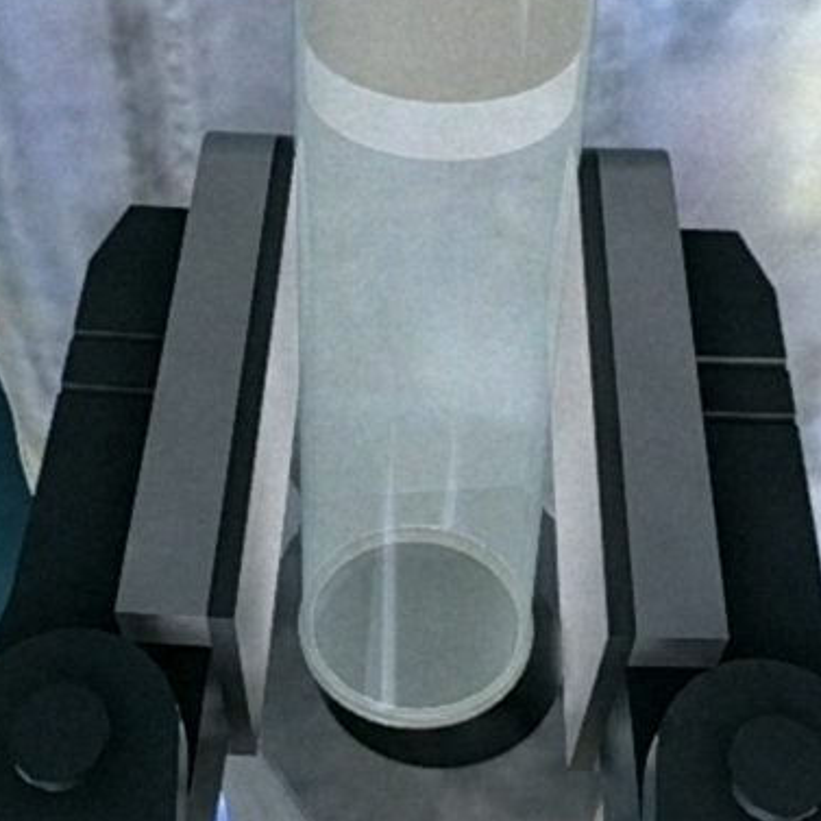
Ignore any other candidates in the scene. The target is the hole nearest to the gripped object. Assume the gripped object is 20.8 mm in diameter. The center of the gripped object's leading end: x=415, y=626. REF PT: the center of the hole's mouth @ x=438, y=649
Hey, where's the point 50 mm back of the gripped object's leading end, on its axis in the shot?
x=436, y=171
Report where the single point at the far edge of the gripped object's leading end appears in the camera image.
x=418, y=534
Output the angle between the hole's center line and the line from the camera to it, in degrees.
33.1 degrees
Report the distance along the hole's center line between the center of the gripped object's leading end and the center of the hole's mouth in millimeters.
3 mm
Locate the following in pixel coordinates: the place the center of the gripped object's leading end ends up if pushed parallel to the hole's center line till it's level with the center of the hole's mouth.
x=415, y=647
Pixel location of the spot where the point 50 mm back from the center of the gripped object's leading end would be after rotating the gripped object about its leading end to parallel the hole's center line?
x=420, y=201
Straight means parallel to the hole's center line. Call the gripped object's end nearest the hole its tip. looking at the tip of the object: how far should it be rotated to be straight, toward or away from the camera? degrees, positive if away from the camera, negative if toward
+3.9°
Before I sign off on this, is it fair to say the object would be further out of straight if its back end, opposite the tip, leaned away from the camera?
Yes
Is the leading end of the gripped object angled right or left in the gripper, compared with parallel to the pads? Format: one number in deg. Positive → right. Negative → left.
+0.2
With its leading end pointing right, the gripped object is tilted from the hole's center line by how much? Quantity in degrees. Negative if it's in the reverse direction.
-1.2
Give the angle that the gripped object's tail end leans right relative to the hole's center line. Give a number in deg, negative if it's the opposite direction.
+1.2
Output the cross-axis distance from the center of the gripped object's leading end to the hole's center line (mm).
2 mm
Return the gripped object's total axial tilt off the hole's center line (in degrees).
4.1 degrees
